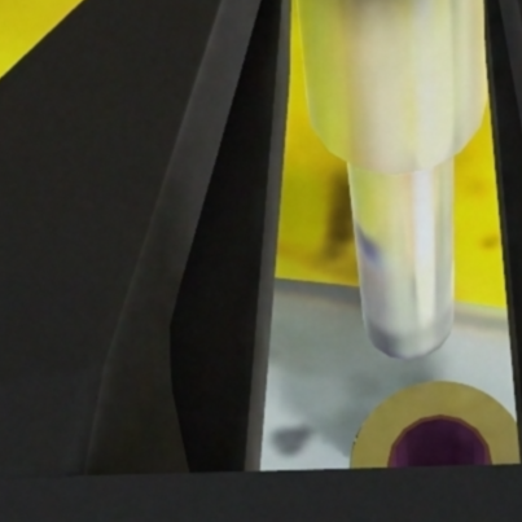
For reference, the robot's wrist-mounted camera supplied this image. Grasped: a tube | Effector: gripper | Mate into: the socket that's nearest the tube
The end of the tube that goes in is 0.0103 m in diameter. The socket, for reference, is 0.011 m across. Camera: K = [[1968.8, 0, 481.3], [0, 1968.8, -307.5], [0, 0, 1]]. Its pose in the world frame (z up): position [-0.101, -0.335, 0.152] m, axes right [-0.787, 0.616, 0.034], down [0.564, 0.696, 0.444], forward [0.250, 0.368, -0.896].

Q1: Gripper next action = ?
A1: Shift the tube 3 mm right and 6 mm towards the camera. Then guide it straight in.

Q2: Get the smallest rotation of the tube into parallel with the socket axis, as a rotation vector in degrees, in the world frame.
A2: [-1, 1, -1]

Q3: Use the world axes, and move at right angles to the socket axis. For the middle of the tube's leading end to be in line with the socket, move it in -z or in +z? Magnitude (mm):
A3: 6 mm +z

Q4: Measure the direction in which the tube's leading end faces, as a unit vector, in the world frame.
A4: [0.58, 0.76, -0.27]

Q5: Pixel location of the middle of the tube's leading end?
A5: (408, 320)

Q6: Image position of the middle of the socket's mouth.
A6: (439, 464)

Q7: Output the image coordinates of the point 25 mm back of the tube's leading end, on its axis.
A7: (402, 191)

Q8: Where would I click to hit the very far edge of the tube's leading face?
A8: (408, 280)

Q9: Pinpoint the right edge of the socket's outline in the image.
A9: (488, 463)

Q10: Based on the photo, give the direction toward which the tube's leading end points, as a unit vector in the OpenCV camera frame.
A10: [0.00, 0.74, 0.67]

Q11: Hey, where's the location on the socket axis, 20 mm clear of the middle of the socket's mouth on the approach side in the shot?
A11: (438, 381)

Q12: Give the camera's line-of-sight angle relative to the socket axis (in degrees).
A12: 25.1

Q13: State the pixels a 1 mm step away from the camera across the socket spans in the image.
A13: 8.4

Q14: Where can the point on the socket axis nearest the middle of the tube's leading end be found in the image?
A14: (438, 370)

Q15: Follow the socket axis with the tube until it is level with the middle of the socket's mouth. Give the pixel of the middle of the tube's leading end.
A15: (411, 416)
